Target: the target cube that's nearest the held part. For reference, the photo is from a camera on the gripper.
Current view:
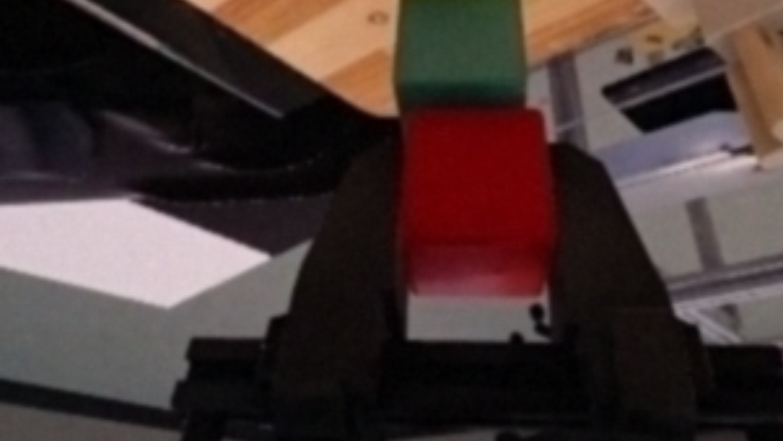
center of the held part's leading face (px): (475, 142)
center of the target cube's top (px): (461, 121)
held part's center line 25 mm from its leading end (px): (477, 251)
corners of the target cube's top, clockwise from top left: (391, 85), (528, 82), (522, 152), (405, 153)
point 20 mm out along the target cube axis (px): (462, 205)
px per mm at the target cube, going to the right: 4.4
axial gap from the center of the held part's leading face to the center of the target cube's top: 2.6 mm
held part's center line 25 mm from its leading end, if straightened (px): (477, 252)
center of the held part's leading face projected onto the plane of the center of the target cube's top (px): (475, 132)

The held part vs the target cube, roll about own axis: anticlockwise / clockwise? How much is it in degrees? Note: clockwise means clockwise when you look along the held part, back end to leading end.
clockwise, 1 deg

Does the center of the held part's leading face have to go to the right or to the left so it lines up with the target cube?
left

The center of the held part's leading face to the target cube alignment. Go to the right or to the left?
left

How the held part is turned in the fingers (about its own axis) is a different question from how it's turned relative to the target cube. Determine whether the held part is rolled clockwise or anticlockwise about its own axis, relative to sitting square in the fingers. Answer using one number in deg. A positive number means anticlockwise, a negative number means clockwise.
0

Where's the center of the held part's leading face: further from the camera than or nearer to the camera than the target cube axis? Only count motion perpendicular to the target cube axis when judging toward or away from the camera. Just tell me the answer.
further
